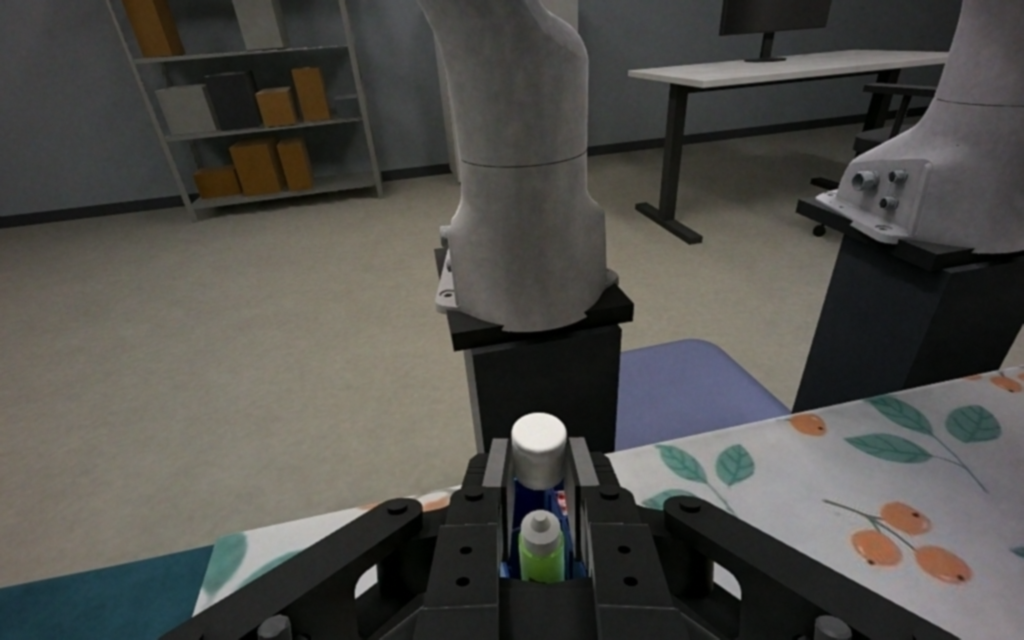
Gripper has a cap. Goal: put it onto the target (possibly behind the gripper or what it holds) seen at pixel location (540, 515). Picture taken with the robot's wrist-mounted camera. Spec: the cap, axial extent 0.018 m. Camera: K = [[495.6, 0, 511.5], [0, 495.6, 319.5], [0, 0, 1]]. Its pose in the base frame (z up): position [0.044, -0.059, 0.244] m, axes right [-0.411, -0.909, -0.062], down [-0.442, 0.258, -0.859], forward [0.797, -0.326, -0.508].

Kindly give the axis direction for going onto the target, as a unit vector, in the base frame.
[0.00, 0.00, -1.00]
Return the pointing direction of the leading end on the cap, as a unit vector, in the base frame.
[0.03, 0.02, -1.00]
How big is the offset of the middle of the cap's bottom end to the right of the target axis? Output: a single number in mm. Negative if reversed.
0.5
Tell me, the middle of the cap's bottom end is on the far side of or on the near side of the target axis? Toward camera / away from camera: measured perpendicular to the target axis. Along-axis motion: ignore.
near side
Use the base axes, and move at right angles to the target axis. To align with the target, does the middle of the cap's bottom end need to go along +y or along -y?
-y
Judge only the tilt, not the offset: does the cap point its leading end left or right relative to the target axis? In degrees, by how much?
2° left
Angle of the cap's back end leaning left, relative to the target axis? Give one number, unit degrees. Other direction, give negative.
-2
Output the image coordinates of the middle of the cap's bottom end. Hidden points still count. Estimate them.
(539, 469)
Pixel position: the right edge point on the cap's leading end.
(565, 468)
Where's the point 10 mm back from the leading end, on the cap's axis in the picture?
(539, 448)
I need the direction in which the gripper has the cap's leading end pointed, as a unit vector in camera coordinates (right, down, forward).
[0.04, 0.85, 0.52]
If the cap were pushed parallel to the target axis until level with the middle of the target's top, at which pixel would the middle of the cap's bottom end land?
(541, 524)
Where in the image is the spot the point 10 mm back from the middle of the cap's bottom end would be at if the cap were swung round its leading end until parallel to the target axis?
(538, 448)
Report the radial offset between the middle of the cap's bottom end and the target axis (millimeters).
3.7
